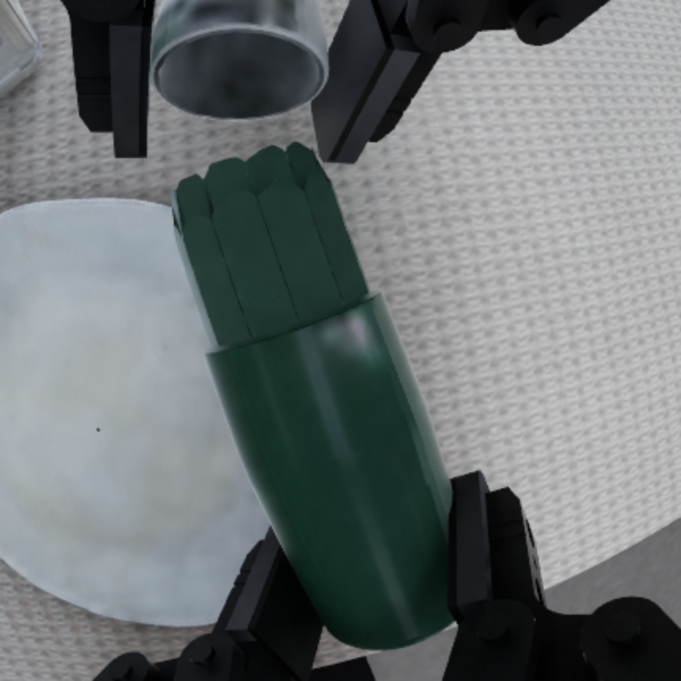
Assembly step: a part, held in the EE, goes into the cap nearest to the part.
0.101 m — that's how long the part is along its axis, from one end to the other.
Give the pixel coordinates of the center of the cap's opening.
(239,80)
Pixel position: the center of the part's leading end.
(241,170)
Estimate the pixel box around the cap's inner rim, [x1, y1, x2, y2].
[159, 31, 317, 117]
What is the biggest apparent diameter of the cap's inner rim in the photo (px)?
159 px
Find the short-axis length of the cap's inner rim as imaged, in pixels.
85 px
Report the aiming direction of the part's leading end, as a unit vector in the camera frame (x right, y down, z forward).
[-0.33, -0.94, 0.04]
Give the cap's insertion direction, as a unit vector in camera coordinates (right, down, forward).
[-0.09, -0.96, 0.27]
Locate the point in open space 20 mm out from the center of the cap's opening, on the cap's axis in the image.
(239,165)
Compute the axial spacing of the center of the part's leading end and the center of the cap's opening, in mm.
21.0 mm
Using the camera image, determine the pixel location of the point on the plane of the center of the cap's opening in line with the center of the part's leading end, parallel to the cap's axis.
(240,80)
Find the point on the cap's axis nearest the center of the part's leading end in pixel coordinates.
(239,170)
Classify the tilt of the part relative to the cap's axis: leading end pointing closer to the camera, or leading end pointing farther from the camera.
Closer
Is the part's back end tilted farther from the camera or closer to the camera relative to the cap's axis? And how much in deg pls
Farther, 10 degrees
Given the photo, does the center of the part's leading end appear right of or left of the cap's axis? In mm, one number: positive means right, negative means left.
+0.3
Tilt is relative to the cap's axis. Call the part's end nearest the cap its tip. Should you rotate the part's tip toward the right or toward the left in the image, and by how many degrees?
Toward the right, 16°
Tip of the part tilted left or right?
Left
